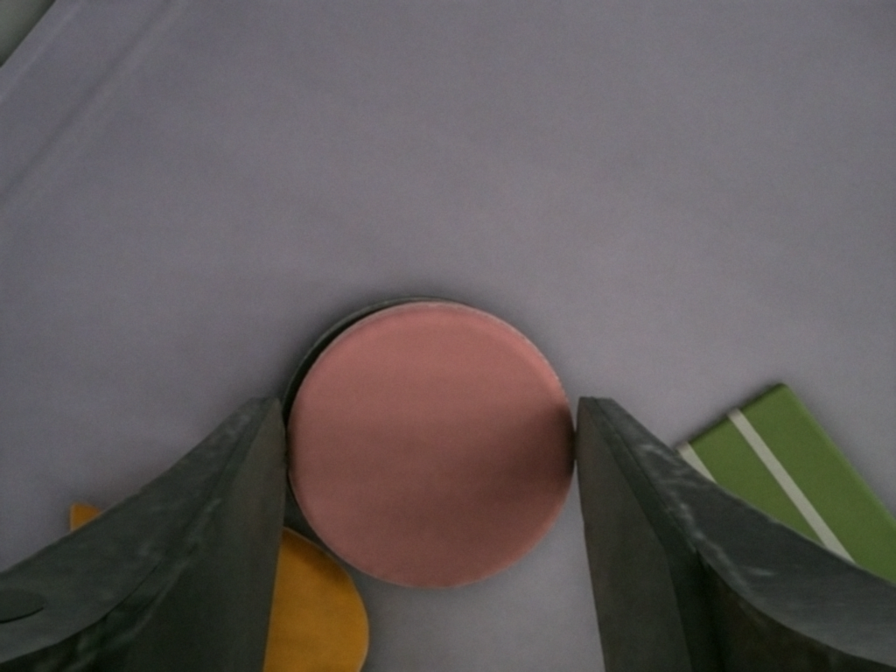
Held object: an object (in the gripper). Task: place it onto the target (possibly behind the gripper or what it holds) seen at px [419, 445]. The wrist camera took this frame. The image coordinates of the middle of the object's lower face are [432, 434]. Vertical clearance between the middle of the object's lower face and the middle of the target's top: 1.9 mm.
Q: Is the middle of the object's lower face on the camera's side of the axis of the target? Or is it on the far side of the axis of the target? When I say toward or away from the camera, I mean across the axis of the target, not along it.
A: Camera's side
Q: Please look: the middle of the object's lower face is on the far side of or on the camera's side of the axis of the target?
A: Camera's side
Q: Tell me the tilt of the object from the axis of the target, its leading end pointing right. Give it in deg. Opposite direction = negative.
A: 1
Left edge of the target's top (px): [276, 444]
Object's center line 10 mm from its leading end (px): [431, 453]
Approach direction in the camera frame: [-0.02, -0.18, 0.98]
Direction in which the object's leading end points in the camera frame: [0.00, -0.19, 0.98]
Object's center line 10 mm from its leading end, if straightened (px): [432, 453]
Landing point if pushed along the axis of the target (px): [432, 431]
